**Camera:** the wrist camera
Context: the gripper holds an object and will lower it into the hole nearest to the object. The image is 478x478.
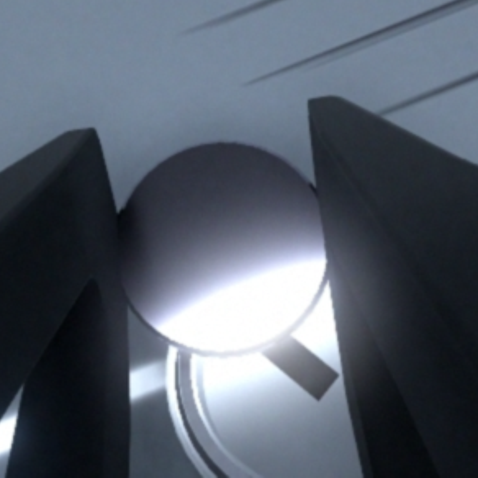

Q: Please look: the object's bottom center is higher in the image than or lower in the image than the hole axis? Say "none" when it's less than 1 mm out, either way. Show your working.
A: Bottom at (224, 251), hole at (312, 366)
Gap along the axis ≈ 5.3 mm
Pushed straight in, it lands at (228, 263)
Its miss has a component of 104.6 px toward the top of the picture
Scale that way ≈ 10.37 px/mm
Offset = 104.6 / 10.37 = 10.1 mm
Answer: Higher
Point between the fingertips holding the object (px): (212, 175)
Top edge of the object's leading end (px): (223, 149)
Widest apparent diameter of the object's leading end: 215 px
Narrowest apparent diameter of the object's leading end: 208 px
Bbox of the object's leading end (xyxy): [118, 149, 331, 359]
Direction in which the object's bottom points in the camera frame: [0.11, 0.28, 0.95]
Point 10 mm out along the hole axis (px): (311, 352)
